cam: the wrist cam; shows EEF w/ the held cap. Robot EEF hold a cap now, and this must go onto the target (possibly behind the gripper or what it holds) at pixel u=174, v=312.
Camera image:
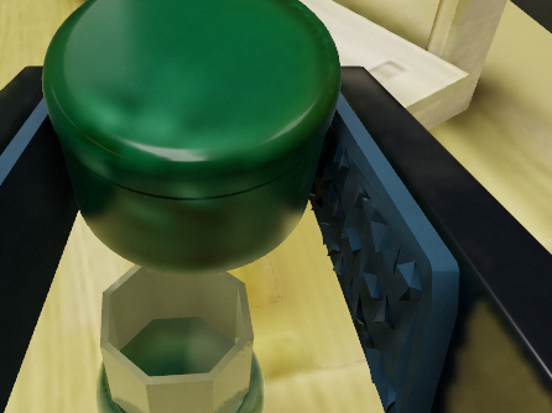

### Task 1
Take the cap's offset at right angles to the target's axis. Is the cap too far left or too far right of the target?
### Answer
right

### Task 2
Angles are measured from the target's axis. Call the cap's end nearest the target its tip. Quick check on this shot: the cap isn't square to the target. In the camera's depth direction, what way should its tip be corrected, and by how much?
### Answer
Toward the camera, 10°

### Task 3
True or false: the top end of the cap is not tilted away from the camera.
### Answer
True

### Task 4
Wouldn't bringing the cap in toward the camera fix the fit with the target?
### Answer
Yes

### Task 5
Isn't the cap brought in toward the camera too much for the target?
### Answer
No

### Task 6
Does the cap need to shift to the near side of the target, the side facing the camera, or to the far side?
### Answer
near
